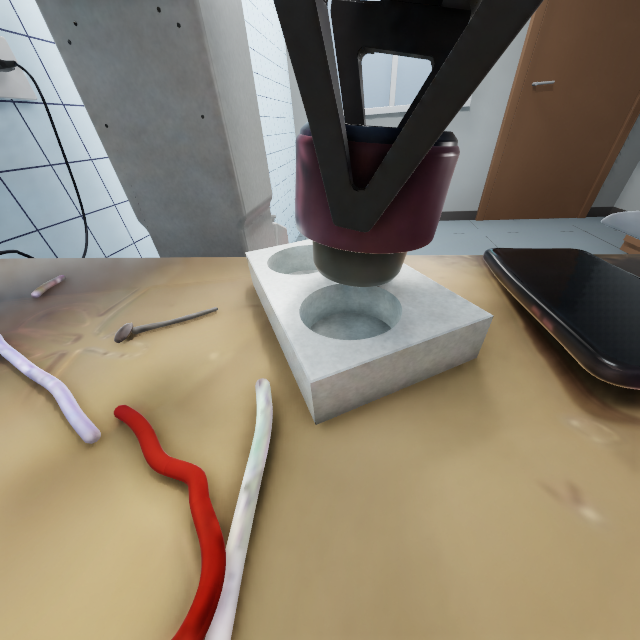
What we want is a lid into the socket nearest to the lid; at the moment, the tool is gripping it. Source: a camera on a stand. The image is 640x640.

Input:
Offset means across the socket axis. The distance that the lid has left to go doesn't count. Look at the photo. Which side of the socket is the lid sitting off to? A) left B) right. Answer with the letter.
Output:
B
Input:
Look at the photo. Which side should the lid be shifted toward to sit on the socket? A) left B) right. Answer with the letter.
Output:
A
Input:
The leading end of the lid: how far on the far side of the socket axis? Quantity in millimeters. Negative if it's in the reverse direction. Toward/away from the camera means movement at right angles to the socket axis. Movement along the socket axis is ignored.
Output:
19
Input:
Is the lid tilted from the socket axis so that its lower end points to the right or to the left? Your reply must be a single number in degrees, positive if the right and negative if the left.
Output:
-7.1
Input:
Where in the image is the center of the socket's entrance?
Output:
(349, 307)
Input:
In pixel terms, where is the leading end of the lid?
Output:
(355, 267)
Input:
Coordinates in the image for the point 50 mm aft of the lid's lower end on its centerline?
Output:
(371, 167)
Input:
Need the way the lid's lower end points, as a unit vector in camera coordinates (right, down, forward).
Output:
[-0.06, 0.79, 0.61]
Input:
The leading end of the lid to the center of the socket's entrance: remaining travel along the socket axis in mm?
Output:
14 mm
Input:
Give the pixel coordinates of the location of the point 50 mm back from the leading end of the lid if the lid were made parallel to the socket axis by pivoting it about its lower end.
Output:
(357, 167)
